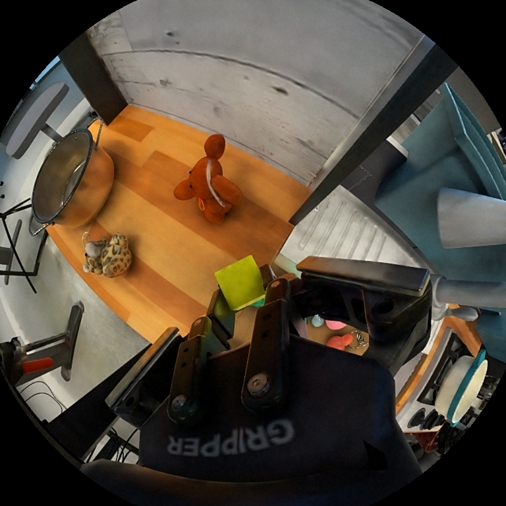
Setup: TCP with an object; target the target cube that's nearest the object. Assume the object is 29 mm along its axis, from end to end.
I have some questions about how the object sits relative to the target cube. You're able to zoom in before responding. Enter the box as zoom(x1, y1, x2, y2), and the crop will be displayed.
zoom(190, 230, 310, 350)
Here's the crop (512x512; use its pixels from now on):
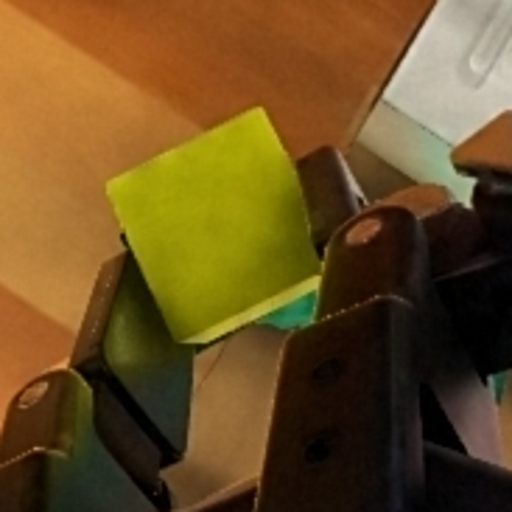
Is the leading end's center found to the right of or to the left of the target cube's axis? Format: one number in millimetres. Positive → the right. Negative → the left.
5
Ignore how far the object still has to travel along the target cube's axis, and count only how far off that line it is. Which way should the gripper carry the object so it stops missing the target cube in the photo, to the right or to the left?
It should carry it to the left.
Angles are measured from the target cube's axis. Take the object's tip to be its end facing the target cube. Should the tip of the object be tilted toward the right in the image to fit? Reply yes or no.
no
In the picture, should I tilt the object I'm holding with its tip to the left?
Yes
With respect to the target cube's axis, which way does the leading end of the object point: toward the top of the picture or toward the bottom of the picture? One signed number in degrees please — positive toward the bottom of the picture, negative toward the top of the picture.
11.6
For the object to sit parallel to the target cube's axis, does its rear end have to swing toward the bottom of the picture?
Yes
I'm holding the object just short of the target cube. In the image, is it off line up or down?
up
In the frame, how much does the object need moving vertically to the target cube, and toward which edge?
4 mm, toward the bottom edge
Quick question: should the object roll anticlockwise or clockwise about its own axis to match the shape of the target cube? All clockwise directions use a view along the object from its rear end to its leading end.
Anticlockwise
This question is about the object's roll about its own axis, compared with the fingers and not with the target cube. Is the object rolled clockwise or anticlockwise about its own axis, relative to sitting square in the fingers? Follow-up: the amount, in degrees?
Anticlockwise, 0.1°
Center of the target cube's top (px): (215,262)
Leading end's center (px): (239,244)
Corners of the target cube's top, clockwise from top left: (117,235), (241,163), (314,288), (190,359)
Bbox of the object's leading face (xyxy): [142, 146, 340, 344]
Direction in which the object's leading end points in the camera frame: [0.08, 0.29, 0.95]
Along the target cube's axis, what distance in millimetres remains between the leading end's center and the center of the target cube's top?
Unclear when looking along the axis: probably 0 to 16 mm. A look from the side would settle it.
